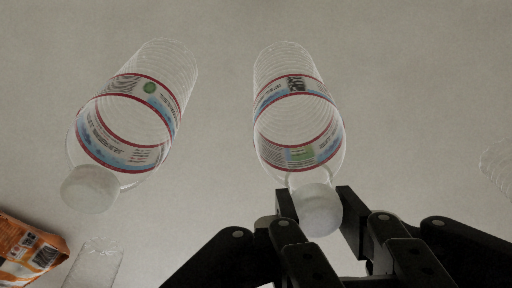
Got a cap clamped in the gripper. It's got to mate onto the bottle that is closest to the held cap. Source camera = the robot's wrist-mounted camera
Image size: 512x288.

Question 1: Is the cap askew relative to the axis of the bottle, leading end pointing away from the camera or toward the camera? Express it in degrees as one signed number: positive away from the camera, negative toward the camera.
7.7
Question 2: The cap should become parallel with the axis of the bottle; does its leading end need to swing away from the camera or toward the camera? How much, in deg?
toward, 7.7 deg
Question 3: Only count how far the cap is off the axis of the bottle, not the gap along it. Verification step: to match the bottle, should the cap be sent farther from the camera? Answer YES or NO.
NO
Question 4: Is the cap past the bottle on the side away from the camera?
Yes
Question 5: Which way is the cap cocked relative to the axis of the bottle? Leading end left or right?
left
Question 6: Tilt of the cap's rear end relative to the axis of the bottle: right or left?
right
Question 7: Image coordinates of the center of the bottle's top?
(311, 192)
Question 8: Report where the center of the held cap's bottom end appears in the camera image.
(312, 204)
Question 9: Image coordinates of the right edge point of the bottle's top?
(332, 188)
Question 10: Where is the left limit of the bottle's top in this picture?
(291, 196)
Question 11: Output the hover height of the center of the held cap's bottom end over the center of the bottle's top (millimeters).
7.1 mm
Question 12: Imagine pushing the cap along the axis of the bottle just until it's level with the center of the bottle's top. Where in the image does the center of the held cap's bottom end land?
(310, 195)
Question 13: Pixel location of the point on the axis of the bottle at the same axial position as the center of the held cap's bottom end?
(313, 201)
